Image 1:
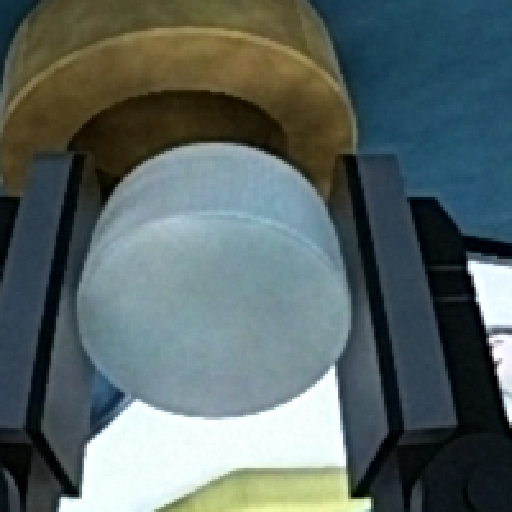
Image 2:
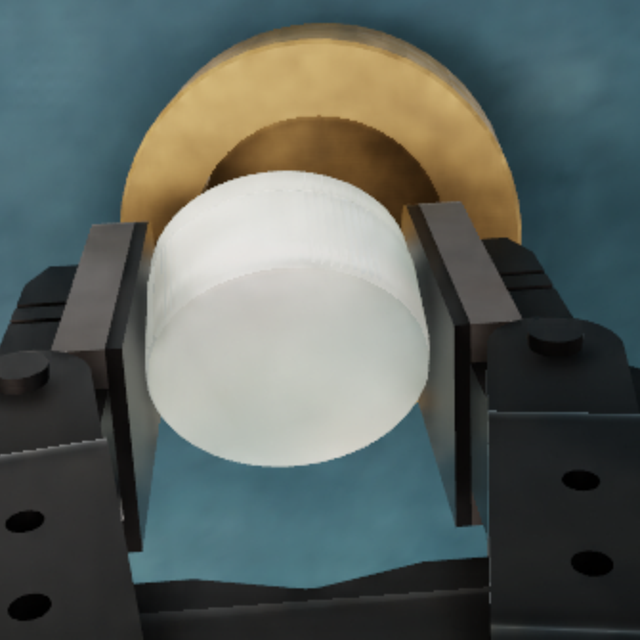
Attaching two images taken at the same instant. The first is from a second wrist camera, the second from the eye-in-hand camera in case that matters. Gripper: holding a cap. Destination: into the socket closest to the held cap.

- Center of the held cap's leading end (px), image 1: [215, 247]
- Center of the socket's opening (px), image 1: [177, 170]
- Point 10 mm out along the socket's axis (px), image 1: [183, 230]
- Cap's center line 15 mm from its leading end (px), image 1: [214, 322]
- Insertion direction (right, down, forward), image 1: [-0.12, -0.77, 0.63]
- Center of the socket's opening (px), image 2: [319, 240]
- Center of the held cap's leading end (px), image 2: [280, 273]
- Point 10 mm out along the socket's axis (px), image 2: [315, 265]
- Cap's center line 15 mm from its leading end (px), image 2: [288, 364]
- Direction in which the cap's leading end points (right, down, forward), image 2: [-0.09, -0.61, 0.79]
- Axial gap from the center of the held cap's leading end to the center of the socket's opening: 13.1 mm
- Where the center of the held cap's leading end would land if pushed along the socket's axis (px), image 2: [288, 241]
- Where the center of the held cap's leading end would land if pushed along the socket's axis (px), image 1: [205, 169]
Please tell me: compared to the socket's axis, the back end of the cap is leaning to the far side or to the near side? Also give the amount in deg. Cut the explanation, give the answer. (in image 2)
Far side, 22 degrees
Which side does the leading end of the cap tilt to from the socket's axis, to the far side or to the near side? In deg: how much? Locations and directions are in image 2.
Near side, 22 degrees
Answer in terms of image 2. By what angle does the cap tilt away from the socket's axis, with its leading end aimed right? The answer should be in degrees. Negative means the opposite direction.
-11
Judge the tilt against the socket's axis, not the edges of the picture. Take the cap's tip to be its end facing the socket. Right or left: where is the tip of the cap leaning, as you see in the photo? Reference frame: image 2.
left
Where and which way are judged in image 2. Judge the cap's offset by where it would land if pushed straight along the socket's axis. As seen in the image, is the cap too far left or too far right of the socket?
Too far left
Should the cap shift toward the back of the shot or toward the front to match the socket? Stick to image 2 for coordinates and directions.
Toward the front
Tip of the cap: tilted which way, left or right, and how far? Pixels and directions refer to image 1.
5° to the right
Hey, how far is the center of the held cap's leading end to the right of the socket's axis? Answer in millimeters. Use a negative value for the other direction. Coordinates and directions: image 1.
4.0
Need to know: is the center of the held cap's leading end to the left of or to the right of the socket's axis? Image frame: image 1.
Right
